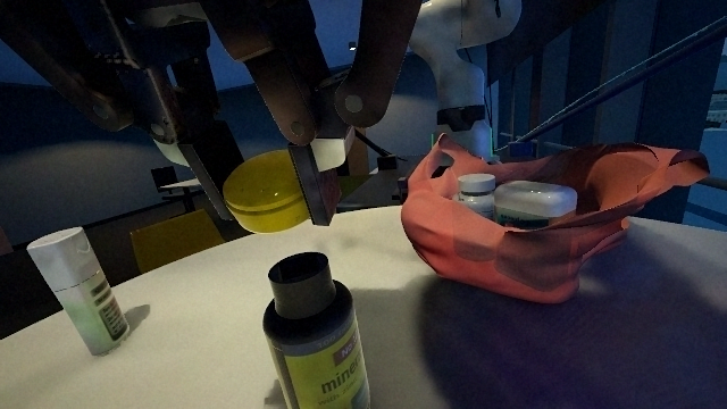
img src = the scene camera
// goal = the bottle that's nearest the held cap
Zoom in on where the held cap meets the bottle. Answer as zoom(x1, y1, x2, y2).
zoom(210, 120, 450, 360)
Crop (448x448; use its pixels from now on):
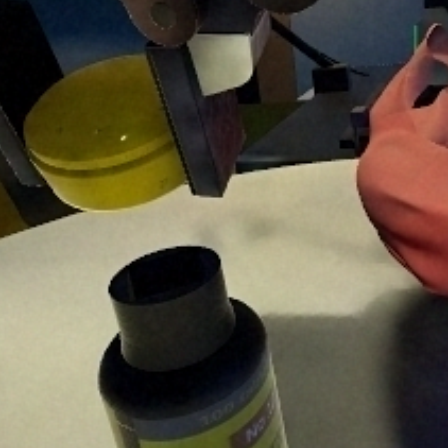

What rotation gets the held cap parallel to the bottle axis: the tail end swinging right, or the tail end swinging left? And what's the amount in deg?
right, 8°

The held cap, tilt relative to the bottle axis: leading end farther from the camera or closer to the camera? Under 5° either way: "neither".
farther

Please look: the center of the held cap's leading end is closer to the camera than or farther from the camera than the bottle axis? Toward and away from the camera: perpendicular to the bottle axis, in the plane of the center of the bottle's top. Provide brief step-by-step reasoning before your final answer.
Leading end at [133, 148], bottle at [165, 272]
Gap along the axis ≈ 39.2 mm
Pushed straight on, it lands at [166, 289]
Its miss has a component of 16.6 px closer to the camera
Scale that way ≈ 1.74 px/mm
Offset = 16.6 / 1.74 = 9.5 mm
Final answer: closer

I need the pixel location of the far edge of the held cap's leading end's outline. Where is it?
[118, 106]

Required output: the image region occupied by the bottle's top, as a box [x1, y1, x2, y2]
[107, 244, 220, 305]

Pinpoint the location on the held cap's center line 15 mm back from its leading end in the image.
[111, 98]

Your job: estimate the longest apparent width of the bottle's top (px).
117 px

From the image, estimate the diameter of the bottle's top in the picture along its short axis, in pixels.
52 px

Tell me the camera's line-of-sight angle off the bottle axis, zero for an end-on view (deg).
63°

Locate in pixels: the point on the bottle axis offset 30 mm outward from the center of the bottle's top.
[142, 173]

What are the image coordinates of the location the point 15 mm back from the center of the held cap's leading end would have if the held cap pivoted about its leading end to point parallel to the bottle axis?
[118, 87]
